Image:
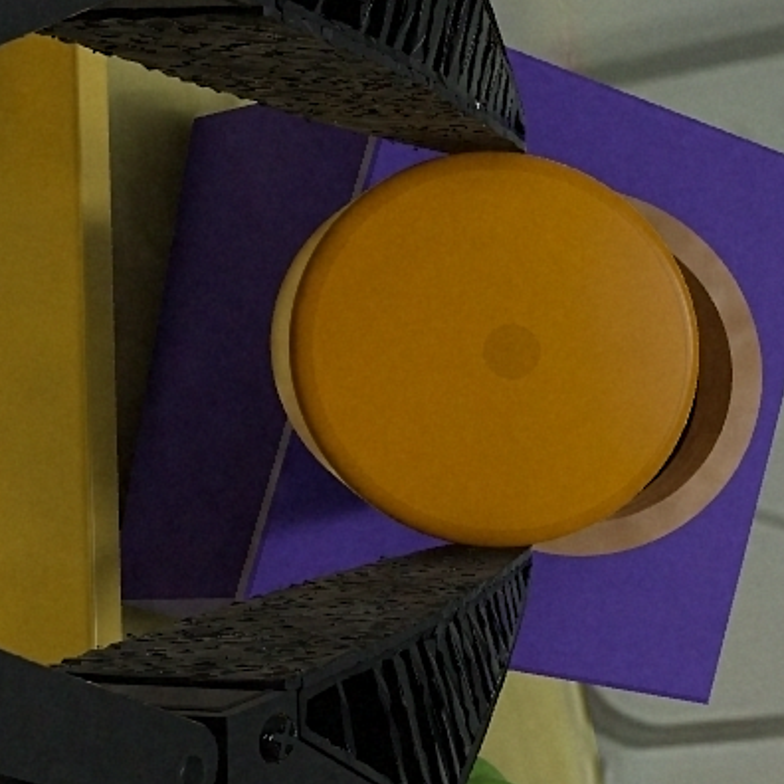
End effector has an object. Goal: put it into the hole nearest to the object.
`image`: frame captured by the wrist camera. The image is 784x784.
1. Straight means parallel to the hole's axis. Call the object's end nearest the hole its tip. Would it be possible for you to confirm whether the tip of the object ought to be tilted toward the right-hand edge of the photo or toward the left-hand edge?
It ought to be tilted toward the right-hand edge.
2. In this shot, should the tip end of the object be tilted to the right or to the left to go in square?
It should be tilted to the right.
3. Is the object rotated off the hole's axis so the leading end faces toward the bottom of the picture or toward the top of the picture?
Up
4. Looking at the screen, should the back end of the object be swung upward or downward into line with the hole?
upward
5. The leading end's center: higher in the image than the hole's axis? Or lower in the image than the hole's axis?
Higher
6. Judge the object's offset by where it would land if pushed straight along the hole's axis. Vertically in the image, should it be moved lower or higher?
Lower
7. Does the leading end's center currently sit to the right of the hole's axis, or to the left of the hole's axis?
Left
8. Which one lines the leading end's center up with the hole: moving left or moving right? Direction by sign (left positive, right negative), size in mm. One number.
-26.1
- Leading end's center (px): (460, 349)
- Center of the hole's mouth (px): (586, 371)
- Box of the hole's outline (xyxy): [424, 219, 732, 522]
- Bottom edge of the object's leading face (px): (457, 516)
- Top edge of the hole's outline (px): (586, 219)
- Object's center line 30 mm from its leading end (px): (501, 351)
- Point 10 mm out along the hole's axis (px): (599, 368)
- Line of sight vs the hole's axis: 13°
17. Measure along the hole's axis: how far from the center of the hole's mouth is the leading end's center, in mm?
Unclear from nearly end-on: roughly 17 to 44 mm. A side view would help.
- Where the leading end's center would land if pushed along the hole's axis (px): (437, 359)
